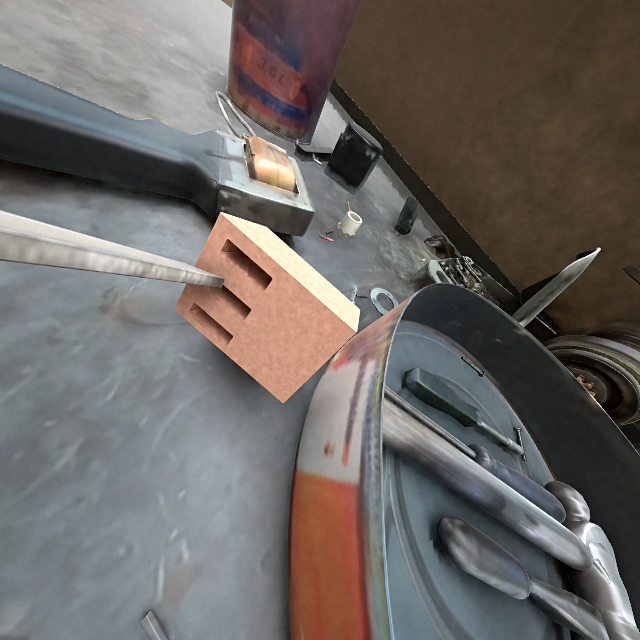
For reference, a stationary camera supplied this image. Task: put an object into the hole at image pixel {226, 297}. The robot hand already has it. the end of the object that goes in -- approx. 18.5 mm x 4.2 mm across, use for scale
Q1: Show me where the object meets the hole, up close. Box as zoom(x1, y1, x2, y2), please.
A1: zoom(40, 90, 350, 400)
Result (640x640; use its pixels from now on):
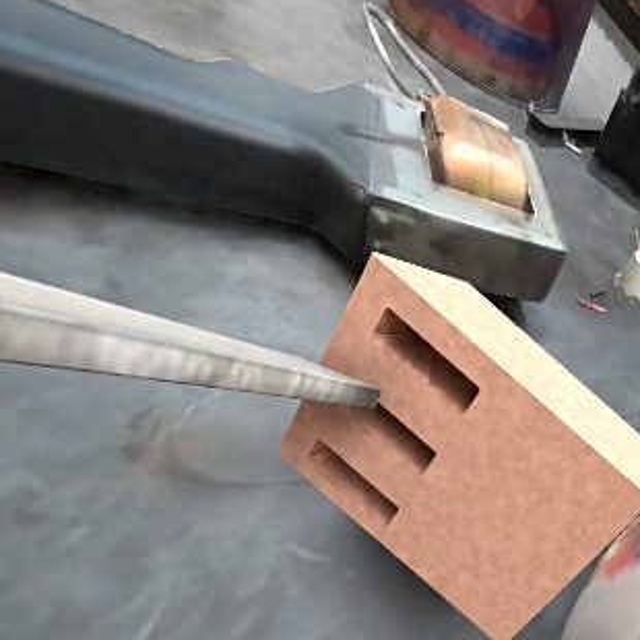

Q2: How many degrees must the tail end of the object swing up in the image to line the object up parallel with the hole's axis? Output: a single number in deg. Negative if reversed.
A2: -10

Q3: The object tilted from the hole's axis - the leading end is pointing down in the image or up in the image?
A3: down

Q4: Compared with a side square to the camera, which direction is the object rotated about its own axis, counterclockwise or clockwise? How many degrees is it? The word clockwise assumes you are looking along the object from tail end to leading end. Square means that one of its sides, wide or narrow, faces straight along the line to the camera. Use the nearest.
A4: 10° clockwise

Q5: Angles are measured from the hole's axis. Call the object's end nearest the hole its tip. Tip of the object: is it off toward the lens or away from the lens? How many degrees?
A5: Away from the lens, 12°

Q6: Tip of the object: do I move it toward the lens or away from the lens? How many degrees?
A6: Toward the lens, 12°

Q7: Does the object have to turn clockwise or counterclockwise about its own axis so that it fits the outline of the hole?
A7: clockwise

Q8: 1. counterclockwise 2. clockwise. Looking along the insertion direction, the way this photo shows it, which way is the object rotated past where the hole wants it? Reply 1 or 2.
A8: 1

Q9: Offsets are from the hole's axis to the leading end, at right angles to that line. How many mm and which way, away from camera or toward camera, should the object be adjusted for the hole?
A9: 5 mm toward the camera.

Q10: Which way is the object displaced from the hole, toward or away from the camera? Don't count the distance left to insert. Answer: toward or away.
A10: away
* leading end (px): [336, 383]
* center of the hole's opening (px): [385, 428]
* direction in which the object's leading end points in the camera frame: [0.06, -0.09, 0.99]
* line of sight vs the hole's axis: 40°
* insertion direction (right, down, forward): [0.23, -0.29, 0.93]
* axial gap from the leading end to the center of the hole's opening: 3 mm
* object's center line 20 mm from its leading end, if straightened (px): [216, 394]
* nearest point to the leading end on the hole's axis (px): [376, 431]
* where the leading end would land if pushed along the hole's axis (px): [346, 382]
